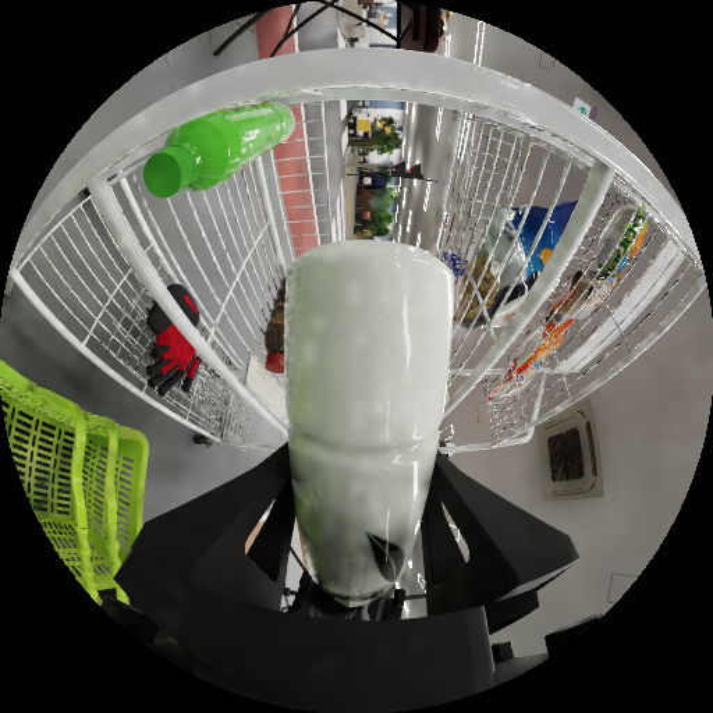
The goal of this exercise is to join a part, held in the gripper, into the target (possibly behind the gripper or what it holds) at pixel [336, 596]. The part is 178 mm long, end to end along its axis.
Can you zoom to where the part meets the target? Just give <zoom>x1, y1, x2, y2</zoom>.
<zoom>250, 460, 440, 650</zoom>
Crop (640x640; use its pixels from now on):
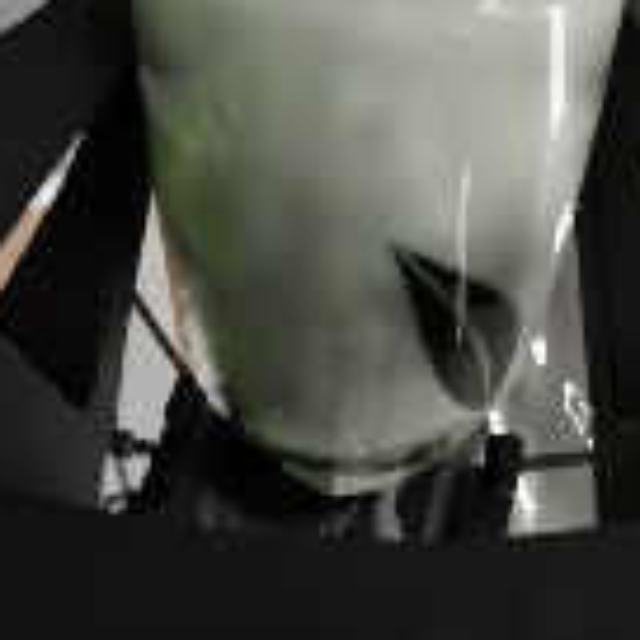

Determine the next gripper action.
Tilt the part's rear end 4° farther from the camera, pivoting on its leading end. Move the part 10 mm left. Then push it straight in.

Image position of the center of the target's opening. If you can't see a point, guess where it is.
[289, 458]

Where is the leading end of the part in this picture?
[346, 439]

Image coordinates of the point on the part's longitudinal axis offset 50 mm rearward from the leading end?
[356, 300]

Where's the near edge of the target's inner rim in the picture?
[286, 516]

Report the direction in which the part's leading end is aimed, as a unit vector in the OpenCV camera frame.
[-0.04, 0.99, 0.16]

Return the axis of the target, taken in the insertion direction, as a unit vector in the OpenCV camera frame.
[-0.04, 1.00, 0.08]

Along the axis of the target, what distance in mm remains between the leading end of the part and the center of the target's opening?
7 mm

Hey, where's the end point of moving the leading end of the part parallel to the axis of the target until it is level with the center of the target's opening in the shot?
[345, 455]
